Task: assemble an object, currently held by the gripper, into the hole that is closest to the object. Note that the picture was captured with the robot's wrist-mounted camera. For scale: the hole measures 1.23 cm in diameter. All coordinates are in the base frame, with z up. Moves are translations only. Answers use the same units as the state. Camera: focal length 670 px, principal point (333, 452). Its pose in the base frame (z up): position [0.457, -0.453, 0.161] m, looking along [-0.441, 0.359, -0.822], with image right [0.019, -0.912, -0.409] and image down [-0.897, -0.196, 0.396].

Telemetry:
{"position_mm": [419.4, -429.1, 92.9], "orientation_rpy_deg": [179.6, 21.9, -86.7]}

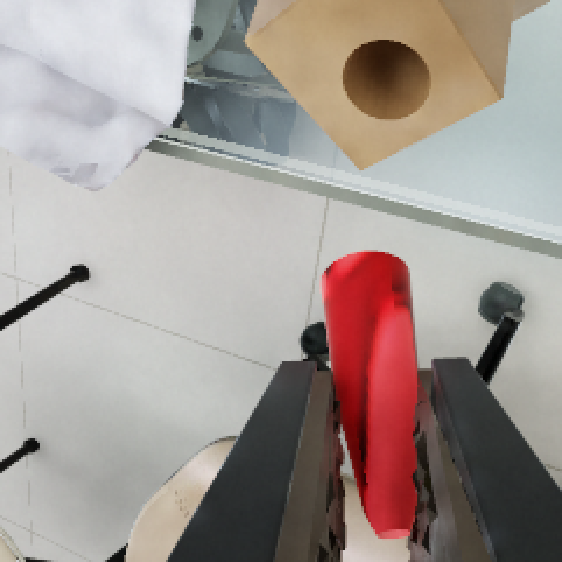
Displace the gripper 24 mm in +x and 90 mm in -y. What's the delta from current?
[24.0, -90.0, 0.0]
